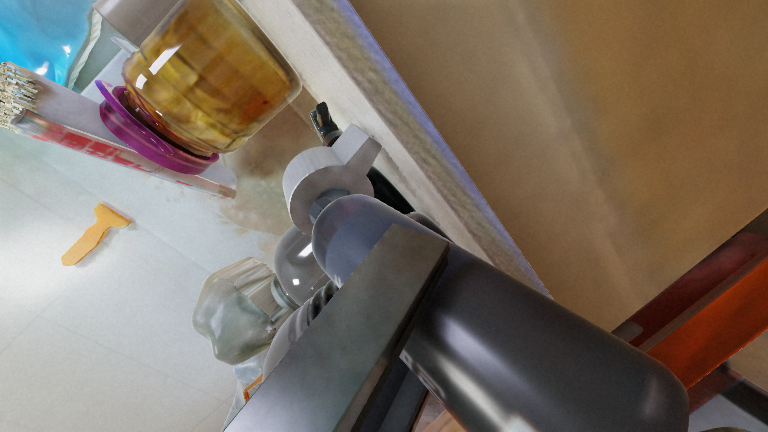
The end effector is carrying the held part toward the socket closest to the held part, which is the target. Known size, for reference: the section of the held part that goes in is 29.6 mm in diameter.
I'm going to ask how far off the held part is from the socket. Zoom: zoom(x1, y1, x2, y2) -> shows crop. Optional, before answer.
zoom(230, 140, 400, 310)
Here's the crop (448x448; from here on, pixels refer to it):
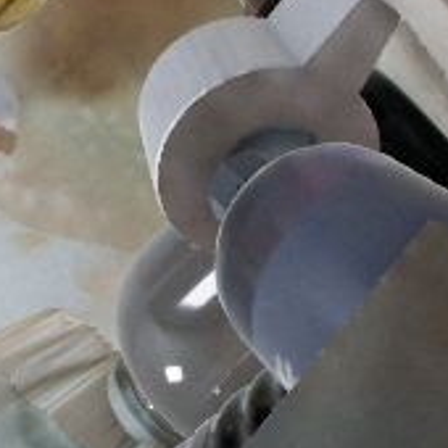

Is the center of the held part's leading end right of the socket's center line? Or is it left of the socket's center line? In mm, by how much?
8.9 mm left

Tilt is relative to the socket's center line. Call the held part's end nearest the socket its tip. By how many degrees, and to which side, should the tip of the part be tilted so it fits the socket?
16° to the right

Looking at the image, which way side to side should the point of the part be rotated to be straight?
Right

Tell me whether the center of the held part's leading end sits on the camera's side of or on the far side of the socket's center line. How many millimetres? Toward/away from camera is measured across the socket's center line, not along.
13.3 mm to the camera's side

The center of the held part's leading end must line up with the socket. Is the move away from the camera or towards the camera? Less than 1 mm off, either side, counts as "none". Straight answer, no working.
Away

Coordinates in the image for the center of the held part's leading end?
[245, 187]

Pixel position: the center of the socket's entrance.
[276, 172]

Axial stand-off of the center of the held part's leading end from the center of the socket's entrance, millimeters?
19.3 mm

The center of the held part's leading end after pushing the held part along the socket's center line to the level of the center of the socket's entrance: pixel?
[229, 150]
